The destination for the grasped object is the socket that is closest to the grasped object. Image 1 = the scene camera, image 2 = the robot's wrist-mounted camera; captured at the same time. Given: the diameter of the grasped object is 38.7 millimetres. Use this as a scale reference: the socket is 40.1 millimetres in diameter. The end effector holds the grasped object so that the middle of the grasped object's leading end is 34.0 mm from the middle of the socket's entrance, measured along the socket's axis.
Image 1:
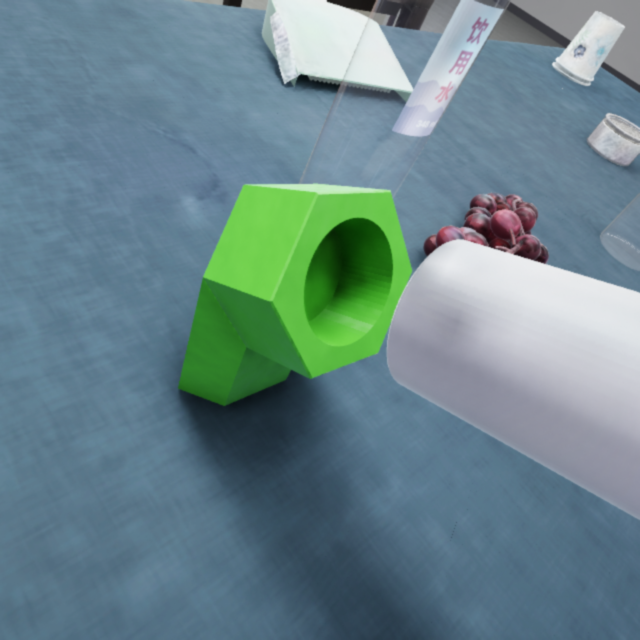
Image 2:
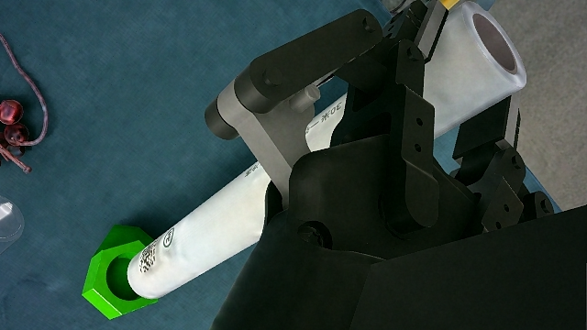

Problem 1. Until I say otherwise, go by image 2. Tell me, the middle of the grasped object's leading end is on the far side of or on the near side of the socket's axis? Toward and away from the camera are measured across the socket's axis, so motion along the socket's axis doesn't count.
Far side
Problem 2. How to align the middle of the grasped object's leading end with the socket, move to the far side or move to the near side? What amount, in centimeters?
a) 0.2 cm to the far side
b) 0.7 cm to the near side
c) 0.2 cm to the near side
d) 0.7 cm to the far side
c
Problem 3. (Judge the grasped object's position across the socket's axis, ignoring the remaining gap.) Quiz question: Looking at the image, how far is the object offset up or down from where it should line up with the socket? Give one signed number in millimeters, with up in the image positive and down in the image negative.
-7 mm
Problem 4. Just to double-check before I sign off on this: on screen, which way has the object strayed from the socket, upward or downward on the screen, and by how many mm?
Downward, 7 mm
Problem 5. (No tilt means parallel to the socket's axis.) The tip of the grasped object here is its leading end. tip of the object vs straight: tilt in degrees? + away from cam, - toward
-7°
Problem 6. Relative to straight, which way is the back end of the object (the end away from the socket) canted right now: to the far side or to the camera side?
Far side
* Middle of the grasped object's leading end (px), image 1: (434, 314)
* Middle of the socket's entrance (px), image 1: (352, 283)
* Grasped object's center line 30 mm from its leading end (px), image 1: (554, 366)
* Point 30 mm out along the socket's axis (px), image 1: (435, 306)
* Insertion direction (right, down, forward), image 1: [-0.69, -0.25, 0.68]
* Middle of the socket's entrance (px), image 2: (130, 275)
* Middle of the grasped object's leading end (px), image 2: (151, 274)
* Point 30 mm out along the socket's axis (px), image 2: (143, 269)
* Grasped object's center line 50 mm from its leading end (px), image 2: (180, 254)
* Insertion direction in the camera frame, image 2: [-0.57, 0.35, 0.74]
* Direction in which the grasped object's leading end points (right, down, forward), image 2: [-0.62, 0.43, 0.66]
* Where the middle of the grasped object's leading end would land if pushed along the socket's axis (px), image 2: (136, 281)
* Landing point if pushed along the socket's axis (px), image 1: (336, 286)
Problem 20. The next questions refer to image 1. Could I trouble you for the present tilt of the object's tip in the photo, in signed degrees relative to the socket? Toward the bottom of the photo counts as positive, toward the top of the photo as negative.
-7°
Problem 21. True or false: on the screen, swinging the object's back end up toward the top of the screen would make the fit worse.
False
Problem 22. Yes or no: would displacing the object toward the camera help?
No
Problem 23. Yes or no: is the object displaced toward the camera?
Yes
